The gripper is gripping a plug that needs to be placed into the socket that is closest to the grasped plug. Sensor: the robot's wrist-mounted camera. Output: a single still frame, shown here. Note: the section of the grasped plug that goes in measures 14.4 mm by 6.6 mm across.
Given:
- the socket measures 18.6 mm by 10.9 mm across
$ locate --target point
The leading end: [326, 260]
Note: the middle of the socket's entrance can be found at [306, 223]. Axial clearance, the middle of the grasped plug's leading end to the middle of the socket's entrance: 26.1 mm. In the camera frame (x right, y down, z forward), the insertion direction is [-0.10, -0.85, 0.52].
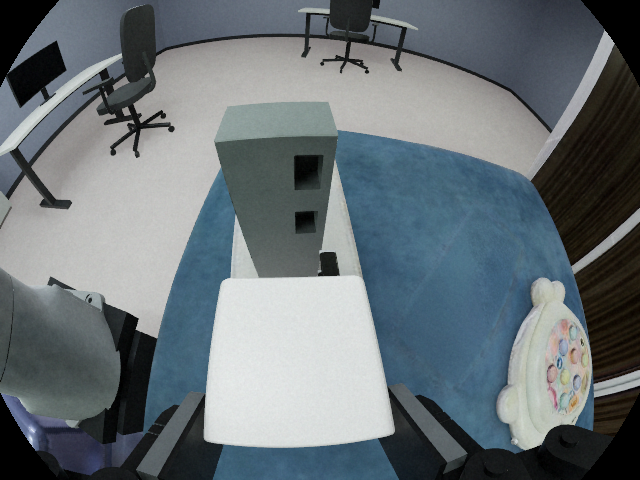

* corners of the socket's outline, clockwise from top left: [295, 211], [318, 210], [316, 232], [295, 233]
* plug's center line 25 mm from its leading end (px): [333, 314]
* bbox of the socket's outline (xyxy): [295, 210, 318, 233]
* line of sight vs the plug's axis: 50°
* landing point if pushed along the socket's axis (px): [319, 211]
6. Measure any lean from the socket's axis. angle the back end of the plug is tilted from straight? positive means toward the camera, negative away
+13°
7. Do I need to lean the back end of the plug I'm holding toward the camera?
No.
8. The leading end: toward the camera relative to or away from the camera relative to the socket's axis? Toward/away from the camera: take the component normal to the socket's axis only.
toward
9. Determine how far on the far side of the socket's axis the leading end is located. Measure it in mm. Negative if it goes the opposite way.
-7.9
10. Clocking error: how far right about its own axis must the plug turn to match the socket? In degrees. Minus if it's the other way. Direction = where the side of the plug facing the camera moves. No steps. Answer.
-1
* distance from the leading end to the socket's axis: 10.6 mm
